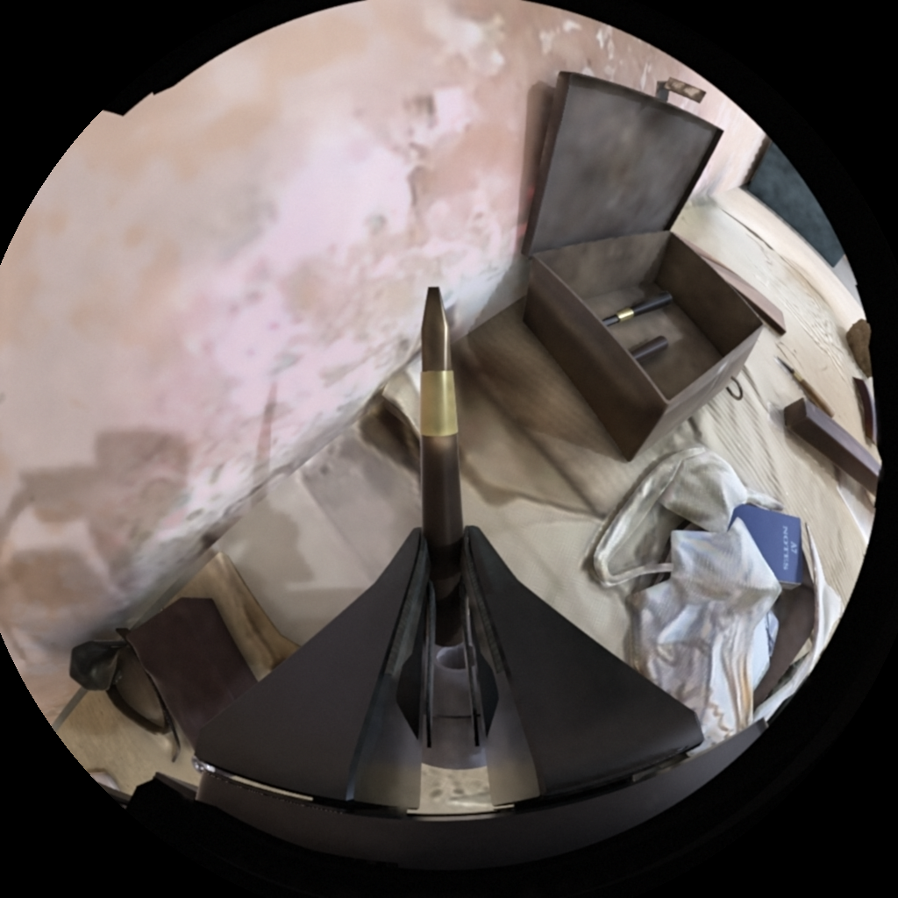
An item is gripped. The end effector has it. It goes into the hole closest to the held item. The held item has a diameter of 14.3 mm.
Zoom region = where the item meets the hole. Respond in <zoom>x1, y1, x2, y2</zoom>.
<zoom>310, 450, 550, 690</zoom>
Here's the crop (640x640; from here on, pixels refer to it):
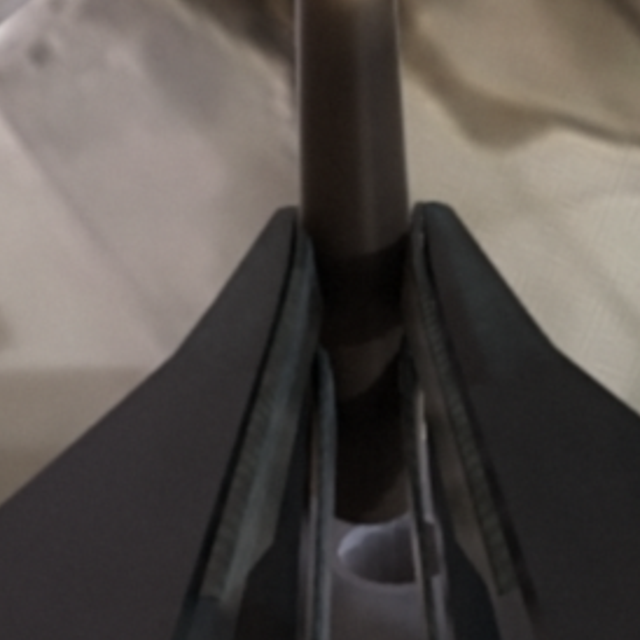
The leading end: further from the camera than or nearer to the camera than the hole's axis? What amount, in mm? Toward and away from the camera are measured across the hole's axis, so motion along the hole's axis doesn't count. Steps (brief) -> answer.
Leading end at x=368, y=492, hole at x=397, y=549
Gap along the axis ≈ 8.3 mm
Pushed straight in, it lands at x=370, y=541
Its miss has a component of 9.5 px further from the camera
Scale that way ≈ 4.38 px/mm
Offset = 9.5 / 4.38 = 2.2 mm
=> 2.2 mm further
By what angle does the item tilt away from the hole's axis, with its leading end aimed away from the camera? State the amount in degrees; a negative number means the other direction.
12
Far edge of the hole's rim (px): x=395, y=517
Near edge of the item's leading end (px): x=369, y=532
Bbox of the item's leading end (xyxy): [313, 456, 423, 532]
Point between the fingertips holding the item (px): x=356, y=252
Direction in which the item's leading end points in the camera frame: [0.03, 0.96, 0.26]
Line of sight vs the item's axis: 43°
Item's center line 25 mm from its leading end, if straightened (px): x=361, y=323
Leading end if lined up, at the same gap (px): x=396, y=501
